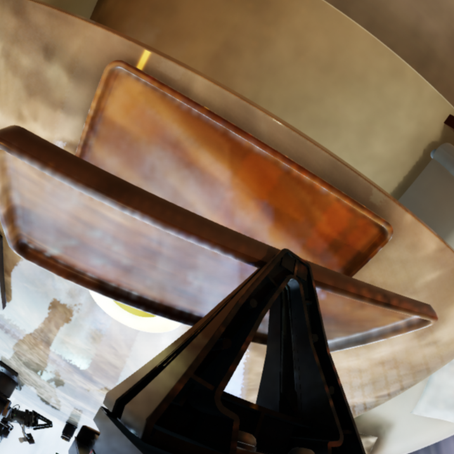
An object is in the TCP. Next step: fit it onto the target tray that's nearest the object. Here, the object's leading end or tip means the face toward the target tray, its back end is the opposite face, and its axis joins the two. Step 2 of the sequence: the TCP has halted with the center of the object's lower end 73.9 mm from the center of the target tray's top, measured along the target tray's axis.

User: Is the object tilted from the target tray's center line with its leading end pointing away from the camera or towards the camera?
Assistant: towards
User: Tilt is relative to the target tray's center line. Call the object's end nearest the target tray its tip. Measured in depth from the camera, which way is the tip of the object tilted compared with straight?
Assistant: Toward the camera
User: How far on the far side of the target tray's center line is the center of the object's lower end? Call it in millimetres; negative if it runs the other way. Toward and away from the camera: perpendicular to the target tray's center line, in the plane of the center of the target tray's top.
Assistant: 1.2
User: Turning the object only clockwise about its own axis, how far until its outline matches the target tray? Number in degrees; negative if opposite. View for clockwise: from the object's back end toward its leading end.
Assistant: -3
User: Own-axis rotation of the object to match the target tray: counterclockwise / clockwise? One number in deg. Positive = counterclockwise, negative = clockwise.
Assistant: 3
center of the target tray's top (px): (224, 209)
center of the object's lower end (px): (230, 288)
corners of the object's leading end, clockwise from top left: (7, 114), (435, 304), (320, 340), (22, 236)
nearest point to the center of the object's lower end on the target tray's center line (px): (203, 280)
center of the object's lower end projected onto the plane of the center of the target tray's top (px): (244, 215)
